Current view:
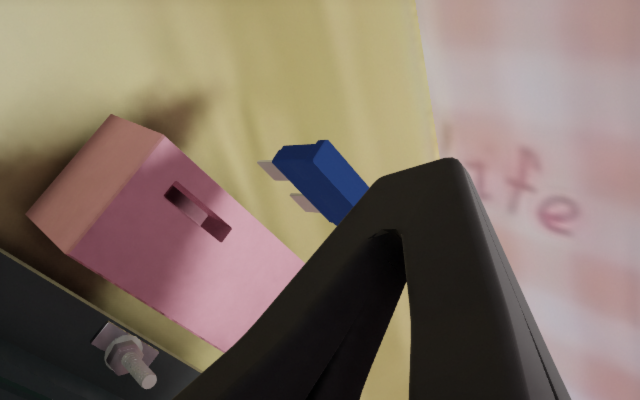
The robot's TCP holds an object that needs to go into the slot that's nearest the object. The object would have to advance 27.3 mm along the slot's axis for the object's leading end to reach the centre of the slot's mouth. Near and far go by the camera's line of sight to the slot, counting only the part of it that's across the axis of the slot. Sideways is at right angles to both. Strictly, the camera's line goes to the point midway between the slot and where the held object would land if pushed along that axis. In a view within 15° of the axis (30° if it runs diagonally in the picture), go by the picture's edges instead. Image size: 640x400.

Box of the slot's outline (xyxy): [163, 179, 232, 243]

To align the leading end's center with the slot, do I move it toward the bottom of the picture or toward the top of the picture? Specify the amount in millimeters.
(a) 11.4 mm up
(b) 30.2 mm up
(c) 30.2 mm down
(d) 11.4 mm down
d
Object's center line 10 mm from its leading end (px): (320, 188)
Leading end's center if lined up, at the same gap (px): (273, 254)

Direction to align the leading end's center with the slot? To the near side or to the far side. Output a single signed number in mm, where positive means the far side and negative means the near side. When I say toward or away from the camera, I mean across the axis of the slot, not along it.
4.9

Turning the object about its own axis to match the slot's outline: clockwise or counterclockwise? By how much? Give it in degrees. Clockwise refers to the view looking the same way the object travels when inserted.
Counterclockwise, 2°

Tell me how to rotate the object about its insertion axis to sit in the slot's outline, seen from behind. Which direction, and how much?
Counterclockwise, 2 degrees

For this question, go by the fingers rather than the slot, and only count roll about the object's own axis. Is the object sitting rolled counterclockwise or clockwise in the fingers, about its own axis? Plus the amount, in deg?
0°
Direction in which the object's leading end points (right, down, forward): [-0.66, -0.04, 0.75]
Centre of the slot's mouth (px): (199, 213)
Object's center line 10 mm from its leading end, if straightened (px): (318, 201)

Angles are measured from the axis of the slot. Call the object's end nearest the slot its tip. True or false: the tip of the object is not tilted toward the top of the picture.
True

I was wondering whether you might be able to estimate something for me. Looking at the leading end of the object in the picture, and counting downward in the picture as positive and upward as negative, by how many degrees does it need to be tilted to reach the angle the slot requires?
-12°
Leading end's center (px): (282, 186)
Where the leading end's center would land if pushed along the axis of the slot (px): (205, 155)
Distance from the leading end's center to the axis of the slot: 12.4 mm
